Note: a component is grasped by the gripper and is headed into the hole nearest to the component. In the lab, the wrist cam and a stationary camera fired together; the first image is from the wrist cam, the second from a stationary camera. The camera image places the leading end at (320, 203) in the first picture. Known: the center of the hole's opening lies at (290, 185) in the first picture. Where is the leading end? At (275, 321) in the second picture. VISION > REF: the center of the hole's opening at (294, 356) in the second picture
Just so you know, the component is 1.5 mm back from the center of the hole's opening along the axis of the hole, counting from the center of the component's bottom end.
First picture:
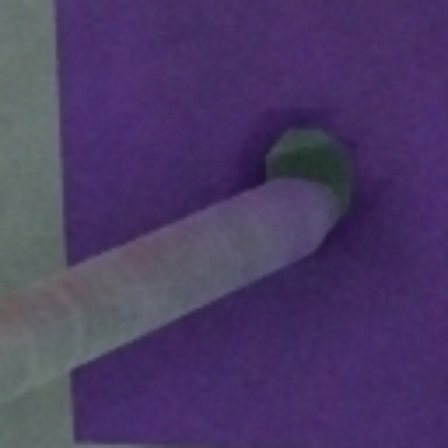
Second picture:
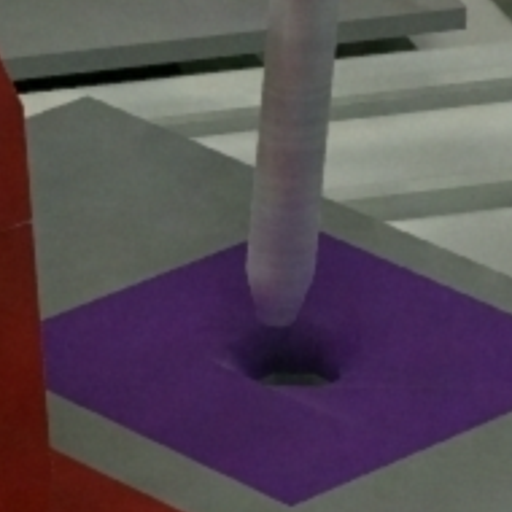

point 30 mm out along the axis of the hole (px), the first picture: (28, 249)
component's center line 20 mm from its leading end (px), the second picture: (299, 63)
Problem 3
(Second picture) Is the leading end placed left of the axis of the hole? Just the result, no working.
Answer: yes
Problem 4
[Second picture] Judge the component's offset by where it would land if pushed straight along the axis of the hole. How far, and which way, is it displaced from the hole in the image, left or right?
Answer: 1.4 mm left
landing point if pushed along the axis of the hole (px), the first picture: (332, 200)
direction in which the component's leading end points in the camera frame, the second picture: [-0.08, 0.91, 0.41]
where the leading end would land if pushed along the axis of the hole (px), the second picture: (275, 340)
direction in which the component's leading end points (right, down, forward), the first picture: [0.43, -0.12, 0.90]
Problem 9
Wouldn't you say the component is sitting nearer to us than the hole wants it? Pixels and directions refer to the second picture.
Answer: No
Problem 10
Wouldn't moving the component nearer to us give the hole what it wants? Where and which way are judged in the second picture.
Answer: Yes
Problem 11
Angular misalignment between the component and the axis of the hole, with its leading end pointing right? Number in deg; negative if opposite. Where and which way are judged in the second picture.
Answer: -4
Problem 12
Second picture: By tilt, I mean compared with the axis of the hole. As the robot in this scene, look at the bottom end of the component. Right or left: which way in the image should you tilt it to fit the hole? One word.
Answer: right
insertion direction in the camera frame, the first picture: [0.43, -0.02, 0.90]
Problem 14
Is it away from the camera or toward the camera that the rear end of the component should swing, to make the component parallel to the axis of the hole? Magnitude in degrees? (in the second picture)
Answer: toward, 4°
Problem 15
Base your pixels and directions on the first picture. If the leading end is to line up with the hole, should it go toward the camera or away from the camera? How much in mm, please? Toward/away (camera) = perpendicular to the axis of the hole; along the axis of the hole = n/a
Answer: away, 2.6 mm
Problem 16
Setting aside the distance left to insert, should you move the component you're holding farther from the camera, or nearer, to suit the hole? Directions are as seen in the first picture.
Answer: Farther
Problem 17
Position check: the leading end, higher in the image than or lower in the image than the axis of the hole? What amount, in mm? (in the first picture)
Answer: lower, 1.5 mm
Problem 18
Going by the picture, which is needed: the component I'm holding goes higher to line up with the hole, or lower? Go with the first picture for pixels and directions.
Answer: higher
